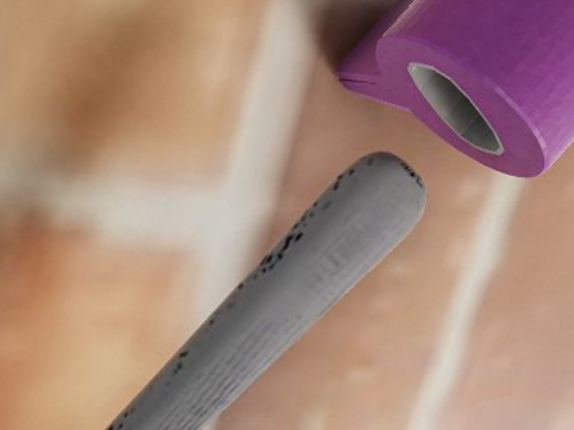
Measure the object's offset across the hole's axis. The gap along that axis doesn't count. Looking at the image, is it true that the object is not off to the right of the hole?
No

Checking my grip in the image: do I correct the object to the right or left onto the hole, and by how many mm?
Left, 0.8 mm

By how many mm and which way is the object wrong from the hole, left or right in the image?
0.8 mm right

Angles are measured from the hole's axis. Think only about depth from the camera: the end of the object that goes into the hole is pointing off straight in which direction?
Toward the camera

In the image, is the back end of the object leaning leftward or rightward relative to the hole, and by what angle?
Leftward, 2.3°

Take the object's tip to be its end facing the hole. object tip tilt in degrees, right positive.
2.3

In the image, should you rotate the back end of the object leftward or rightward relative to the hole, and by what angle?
Rightward, 2.3°
